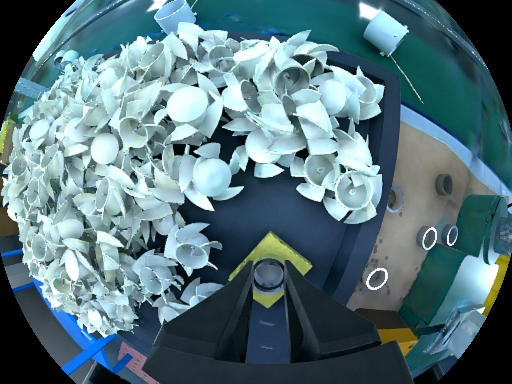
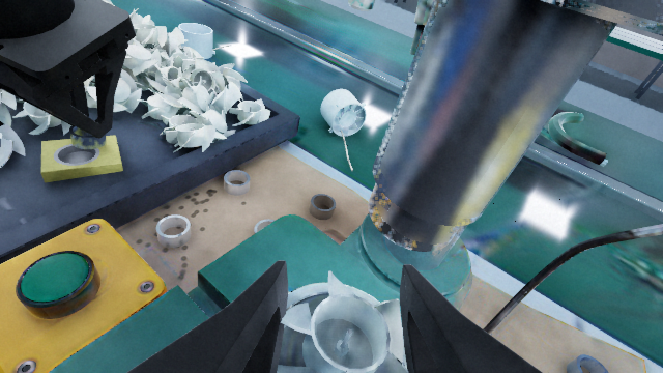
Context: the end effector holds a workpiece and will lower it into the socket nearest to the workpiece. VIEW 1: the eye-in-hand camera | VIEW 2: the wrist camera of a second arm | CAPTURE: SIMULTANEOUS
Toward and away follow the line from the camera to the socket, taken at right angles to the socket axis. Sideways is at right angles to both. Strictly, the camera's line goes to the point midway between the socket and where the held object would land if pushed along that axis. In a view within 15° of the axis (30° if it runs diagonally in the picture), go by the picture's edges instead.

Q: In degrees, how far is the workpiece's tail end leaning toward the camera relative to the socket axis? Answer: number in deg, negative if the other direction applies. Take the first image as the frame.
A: 4
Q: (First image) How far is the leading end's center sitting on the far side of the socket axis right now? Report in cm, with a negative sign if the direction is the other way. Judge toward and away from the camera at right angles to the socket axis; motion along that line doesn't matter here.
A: -1.19
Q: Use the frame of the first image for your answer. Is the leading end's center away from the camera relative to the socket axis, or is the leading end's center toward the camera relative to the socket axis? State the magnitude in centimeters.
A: 1.19 cm toward
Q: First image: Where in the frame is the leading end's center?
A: (269, 268)
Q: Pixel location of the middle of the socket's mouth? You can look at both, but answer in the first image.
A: (268, 279)
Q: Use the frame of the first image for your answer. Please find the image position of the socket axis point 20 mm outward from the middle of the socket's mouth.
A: (266, 292)
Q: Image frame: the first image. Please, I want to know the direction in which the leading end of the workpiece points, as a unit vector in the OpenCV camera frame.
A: [0.10, 0.05, 0.99]
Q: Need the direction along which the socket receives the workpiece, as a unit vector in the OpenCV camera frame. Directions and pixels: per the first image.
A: [0.12, -0.01, 0.99]
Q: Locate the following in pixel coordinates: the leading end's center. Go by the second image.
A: (89, 141)
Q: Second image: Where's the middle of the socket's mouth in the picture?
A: (77, 153)
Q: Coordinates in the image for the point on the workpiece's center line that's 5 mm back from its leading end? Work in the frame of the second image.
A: (88, 136)
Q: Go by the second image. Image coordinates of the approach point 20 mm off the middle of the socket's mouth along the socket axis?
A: (71, 132)
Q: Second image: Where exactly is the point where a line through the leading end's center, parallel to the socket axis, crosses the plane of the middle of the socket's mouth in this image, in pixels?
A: (90, 147)
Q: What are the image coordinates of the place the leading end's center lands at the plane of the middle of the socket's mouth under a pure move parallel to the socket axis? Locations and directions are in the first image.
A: (269, 265)
